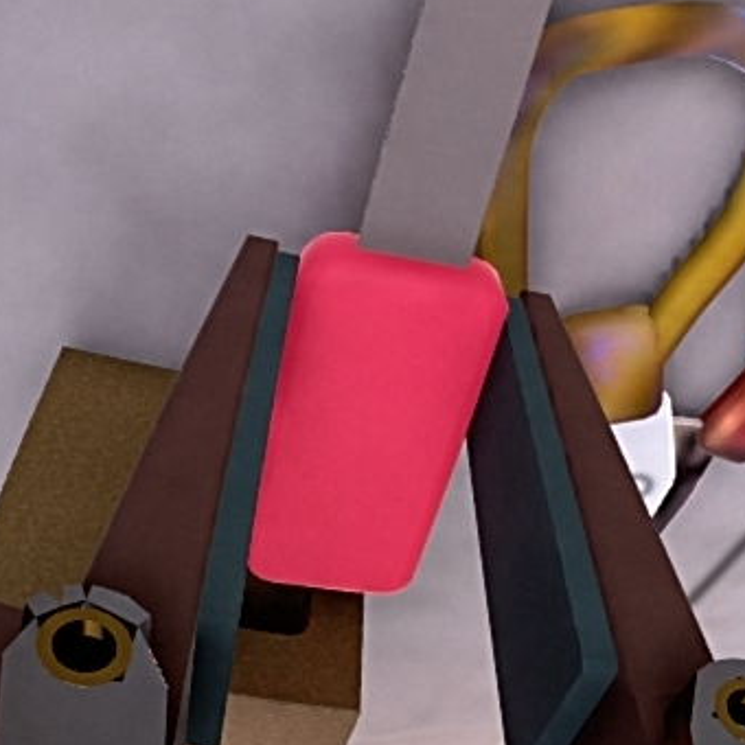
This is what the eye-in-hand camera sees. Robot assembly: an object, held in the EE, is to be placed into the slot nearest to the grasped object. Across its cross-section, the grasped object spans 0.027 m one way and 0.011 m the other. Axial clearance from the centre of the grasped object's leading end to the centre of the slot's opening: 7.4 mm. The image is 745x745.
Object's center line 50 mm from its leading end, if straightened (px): (386, 344)

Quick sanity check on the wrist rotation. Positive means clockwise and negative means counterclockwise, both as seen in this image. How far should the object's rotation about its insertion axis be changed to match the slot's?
3°

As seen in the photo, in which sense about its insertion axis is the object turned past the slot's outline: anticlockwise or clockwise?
anticlockwise
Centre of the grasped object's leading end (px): (324, 569)
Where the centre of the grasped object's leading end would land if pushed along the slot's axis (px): (318, 592)
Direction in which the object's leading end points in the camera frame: [-0.26, 0.89, 0.38]

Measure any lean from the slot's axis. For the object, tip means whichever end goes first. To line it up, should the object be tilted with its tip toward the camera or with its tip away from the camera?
Tilt it 9° with its tip away from the camera.

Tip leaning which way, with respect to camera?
Toward the camera.
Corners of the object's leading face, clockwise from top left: (251, 536), (395, 555), (400, 600), (248, 583)
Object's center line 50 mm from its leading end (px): (397, 310)

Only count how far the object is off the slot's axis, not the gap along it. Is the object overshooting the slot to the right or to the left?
right

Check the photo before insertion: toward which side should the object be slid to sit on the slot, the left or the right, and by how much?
The left, 15.0 mm

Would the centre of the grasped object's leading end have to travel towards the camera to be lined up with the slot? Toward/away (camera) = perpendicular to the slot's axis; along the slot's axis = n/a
Yes

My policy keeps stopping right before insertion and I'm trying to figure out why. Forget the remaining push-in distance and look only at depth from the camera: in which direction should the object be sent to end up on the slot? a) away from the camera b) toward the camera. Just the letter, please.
b

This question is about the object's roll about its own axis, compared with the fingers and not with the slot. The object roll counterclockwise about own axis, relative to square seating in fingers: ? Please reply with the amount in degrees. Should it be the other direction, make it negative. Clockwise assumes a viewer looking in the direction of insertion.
+3
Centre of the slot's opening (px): (224, 592)
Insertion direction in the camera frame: [-0.24, 0.82, 0.52]

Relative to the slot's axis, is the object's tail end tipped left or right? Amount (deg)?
Right, 1°

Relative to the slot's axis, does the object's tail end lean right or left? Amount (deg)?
Right, 1°

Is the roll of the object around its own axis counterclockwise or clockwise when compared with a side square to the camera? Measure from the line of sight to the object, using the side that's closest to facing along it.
Counterclockwise
